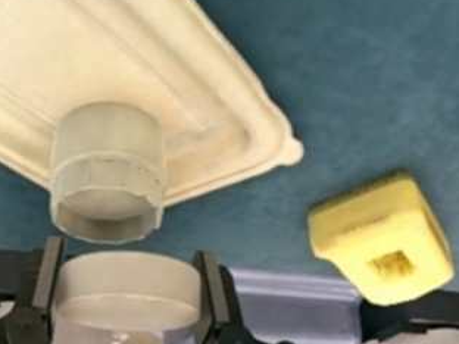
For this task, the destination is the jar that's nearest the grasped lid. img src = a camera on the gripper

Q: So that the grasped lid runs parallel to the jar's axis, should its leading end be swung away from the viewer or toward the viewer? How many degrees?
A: Away, 4.5 deg
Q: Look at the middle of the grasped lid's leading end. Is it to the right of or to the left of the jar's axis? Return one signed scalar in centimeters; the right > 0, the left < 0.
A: +1.05
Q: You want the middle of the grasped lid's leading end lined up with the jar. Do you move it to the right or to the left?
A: Left
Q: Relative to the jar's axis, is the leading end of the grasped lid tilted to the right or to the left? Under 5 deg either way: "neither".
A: neither
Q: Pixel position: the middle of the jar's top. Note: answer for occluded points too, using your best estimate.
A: (106, 217)
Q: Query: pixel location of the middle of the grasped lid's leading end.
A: (130, 276)
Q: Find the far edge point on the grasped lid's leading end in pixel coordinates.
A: (127, 295)
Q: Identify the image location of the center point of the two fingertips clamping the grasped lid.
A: (129, 263)
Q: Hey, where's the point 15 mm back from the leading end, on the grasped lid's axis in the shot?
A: (128, 314)
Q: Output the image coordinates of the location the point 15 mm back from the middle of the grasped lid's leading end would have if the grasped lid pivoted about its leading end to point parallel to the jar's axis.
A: (128, 313)
